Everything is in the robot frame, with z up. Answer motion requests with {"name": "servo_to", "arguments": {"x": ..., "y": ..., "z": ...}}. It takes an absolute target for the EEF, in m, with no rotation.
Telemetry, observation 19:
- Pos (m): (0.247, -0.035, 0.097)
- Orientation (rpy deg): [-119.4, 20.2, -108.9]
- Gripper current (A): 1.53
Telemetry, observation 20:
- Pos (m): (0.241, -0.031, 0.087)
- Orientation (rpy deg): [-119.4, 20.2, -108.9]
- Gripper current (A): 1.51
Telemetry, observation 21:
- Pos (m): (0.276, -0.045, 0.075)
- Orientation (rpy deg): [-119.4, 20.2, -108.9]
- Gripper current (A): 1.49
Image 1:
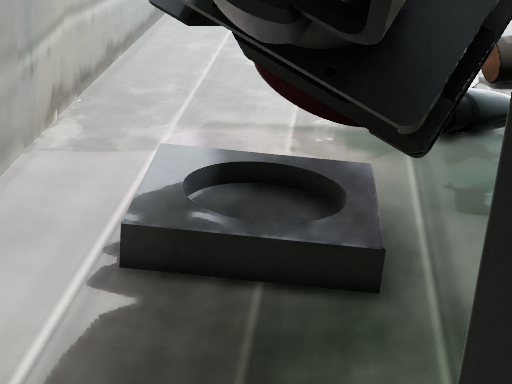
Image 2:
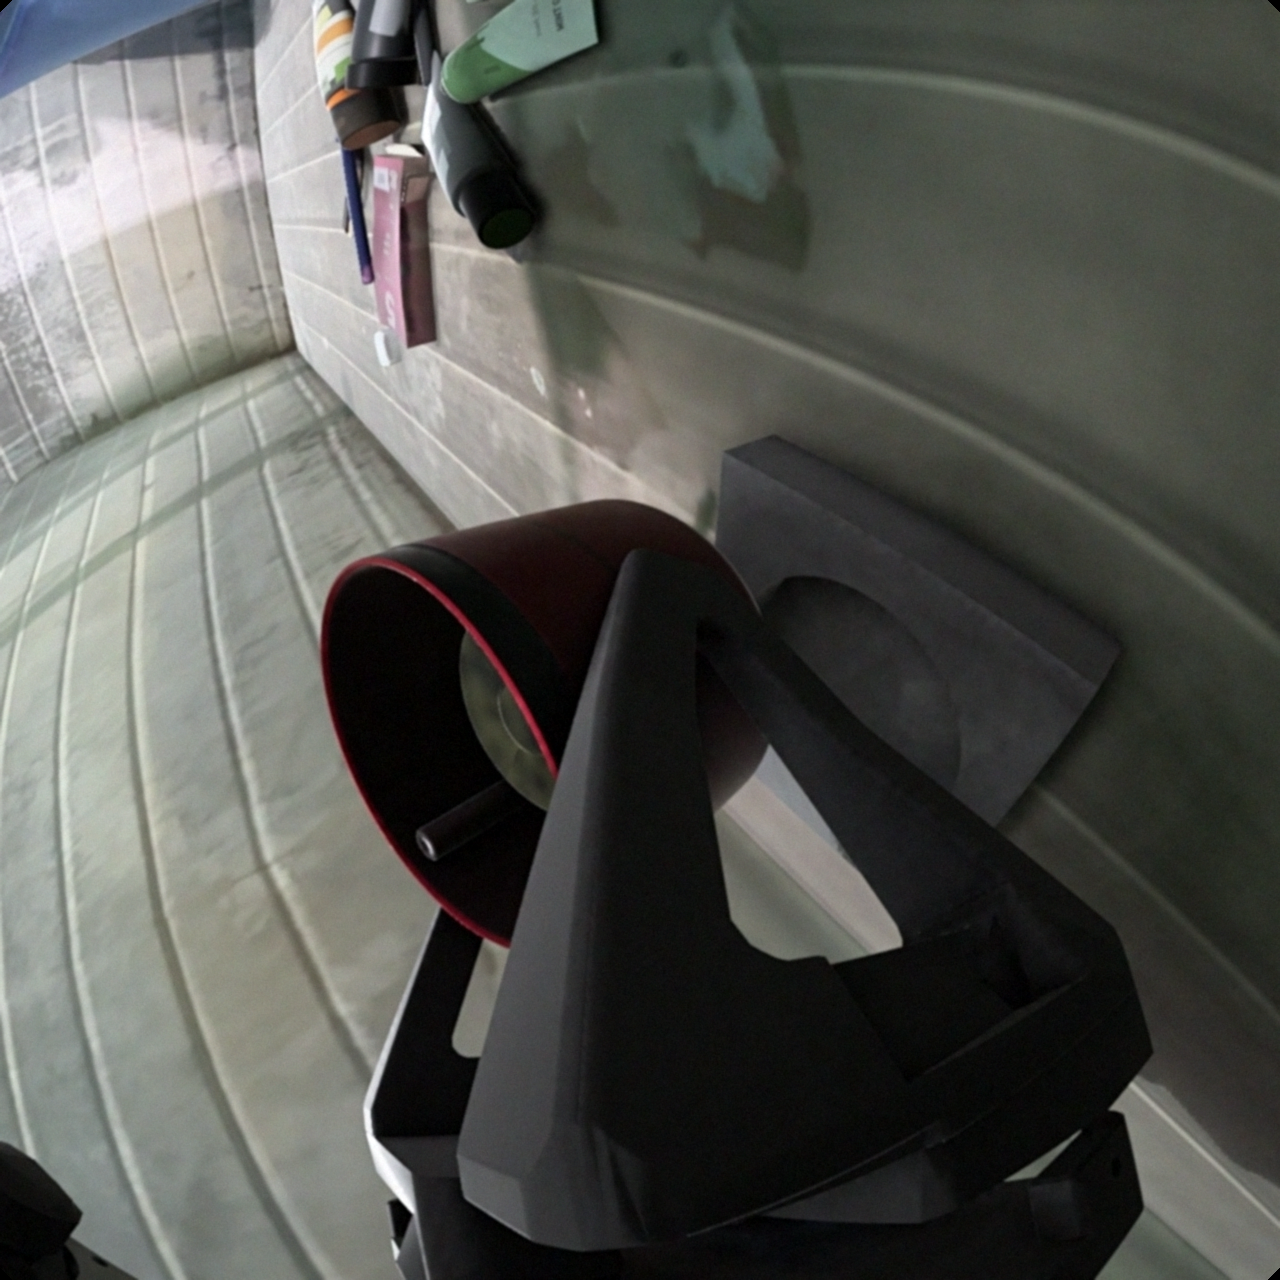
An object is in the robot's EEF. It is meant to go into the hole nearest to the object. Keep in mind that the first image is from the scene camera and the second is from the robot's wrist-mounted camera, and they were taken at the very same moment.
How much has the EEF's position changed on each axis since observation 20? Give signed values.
(0.035, -0.014, -0.012)

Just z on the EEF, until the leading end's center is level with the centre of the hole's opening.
{"name": "servo_to", "arguments": {"x": 0.276, "y": -0.045, "z": 0.034}}

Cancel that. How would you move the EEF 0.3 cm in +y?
{"name": "servo_to", "arguments": {"x": 0.276, "y": -0.042, "z": 0.075}}
